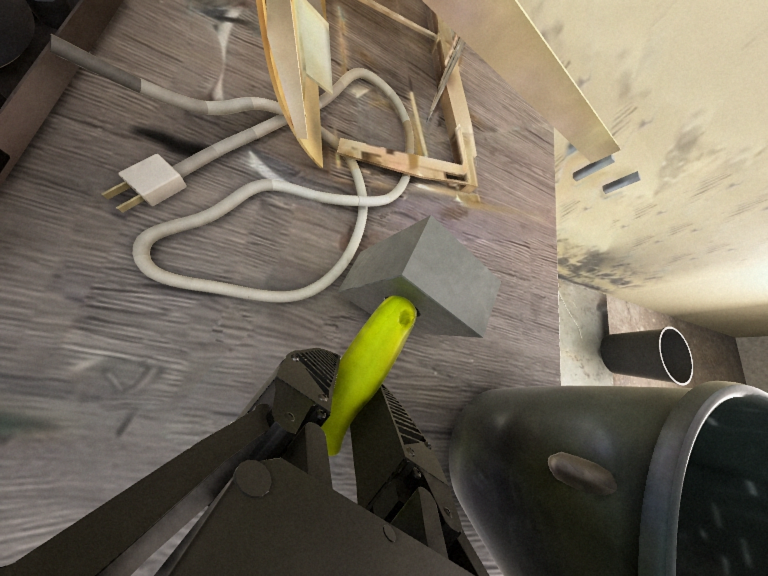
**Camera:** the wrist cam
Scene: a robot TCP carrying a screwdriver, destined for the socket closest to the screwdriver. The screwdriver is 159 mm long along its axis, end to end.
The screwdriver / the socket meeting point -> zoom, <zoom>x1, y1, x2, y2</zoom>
<zoom>270, 230, 510, 470</zoom>
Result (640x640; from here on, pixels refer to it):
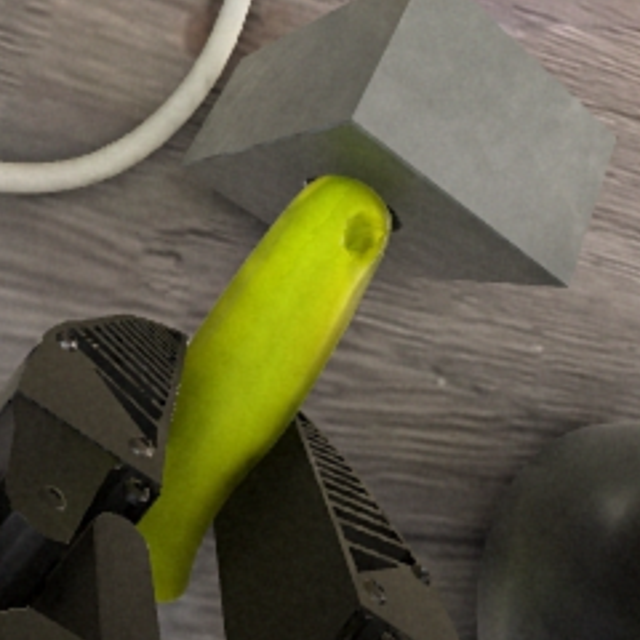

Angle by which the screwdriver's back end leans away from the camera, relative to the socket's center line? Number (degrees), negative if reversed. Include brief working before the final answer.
If it were straight, the screwdriver would be seen about 70° from end-on
It's seen about 72° from end-on
Its back end leans 72 - 70 = 2° further from the camera, so its leading end points nearer to the camera
Final answer: 2

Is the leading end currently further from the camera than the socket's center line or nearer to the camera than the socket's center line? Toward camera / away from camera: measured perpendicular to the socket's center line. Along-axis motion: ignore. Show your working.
Leading end at (362, 188), socket at (351, 205)
Gap along the axis ≈ 0.7 mm
Pushed straight in, it lands at (363, 186)
Its miss has a component of 22.2 px nearer to the camera
Scale that way ≈ 1.4 px/mm
Offset = 22.2 / 1.4 = 15.9 mm
Final answer: Nearer

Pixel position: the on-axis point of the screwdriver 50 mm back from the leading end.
(238, 383)

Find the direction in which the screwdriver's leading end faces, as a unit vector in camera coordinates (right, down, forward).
[0.54, -0.79, 0.31]

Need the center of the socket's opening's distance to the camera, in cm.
17.4 cm

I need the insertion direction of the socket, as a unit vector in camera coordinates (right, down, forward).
[0.42, -0.83, 0.35]

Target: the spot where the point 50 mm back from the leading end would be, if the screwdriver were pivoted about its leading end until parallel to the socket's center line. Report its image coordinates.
(264, 399)
